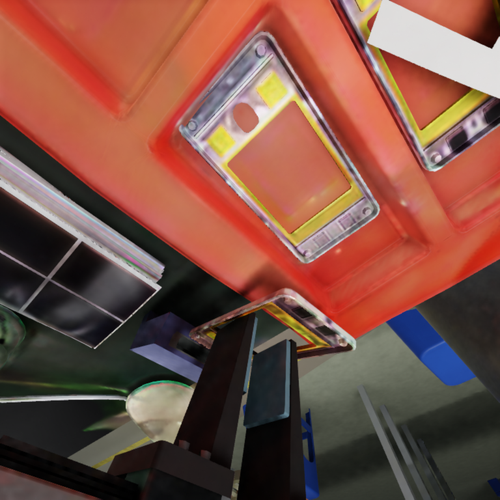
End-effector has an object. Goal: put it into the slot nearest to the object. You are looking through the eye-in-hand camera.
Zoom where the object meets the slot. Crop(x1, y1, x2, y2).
crop(110, 180, 420, 490)
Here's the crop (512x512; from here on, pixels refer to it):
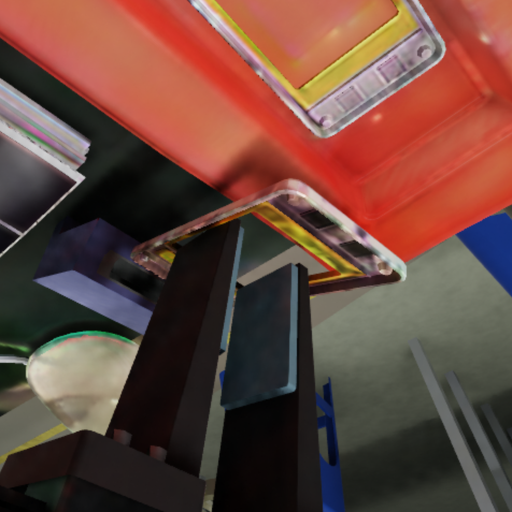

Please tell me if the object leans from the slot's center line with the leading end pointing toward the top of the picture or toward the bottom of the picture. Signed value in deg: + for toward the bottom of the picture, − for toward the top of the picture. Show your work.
Leading end at (175, 279)
50 mm back along its center line: (249, 259)
If it were straight, that would be at (259, 266)
The difference has a component of 8.8 px toward the top of the picture
At about 3.08 px/mm, that's 8.8 / 3.08 = 2.9 mm
Its tail end leans asin(2.9 / 50) = 3° that way, so its leading end points toward the bottom of the picture
Answer: 3

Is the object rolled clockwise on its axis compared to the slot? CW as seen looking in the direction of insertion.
yes

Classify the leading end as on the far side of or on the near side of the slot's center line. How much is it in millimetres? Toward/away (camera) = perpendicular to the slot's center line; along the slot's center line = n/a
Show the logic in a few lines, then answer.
Leading end at (175, 279), slot at (161, 293)
Gap along the axis ≈ 13.3 mm
Pushed straight in, it lands at (157, 282)
Its miss has a component of 3.0 px to the near side
Scale that way ≈ 1.9 px/mm
Offset = 3.0 / 1.9 = 1.6 mm
Answer: near side, 1.6 mm

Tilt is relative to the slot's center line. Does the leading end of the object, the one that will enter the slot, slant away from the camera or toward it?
away

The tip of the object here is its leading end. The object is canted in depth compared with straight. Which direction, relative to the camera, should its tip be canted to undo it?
Toward the camera

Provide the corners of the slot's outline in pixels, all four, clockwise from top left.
(117, 256), (206, 307), (200, 327), (108, 276)

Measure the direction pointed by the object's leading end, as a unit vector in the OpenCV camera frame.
[-0.60, 0.42, 0.68]

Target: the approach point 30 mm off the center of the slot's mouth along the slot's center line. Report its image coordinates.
(203, 288)
